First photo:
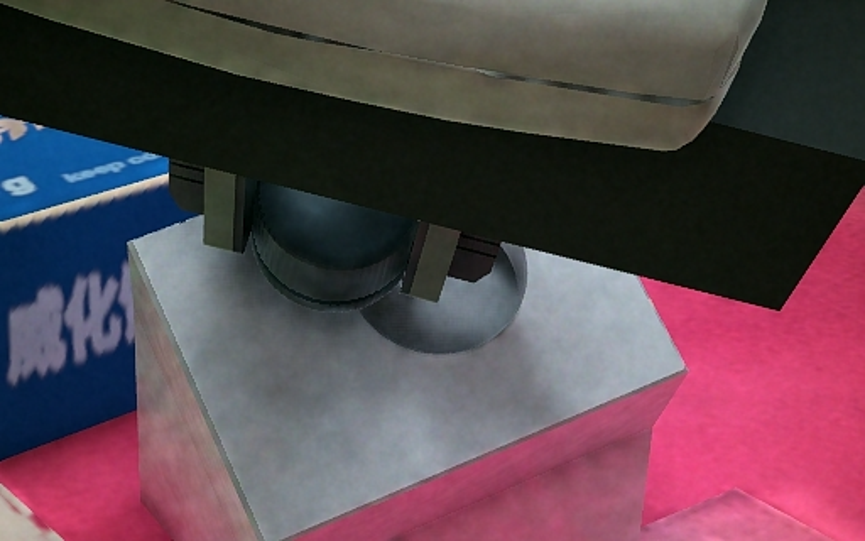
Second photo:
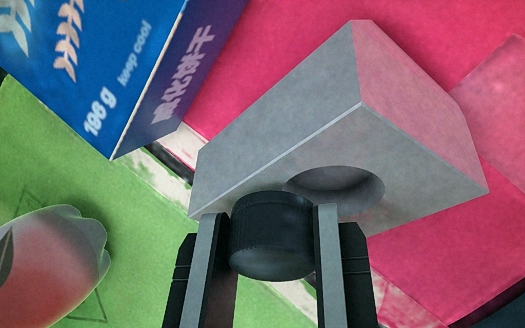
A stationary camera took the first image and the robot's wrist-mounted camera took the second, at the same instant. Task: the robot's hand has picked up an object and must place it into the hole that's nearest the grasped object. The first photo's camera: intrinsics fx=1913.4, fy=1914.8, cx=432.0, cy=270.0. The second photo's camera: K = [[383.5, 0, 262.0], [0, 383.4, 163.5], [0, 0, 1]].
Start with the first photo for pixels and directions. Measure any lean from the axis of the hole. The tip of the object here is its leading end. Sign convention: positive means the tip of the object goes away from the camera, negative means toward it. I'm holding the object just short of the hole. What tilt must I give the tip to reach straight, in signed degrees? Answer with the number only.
3
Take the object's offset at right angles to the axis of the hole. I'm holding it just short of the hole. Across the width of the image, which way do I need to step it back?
To the right.
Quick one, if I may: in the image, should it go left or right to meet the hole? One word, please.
right
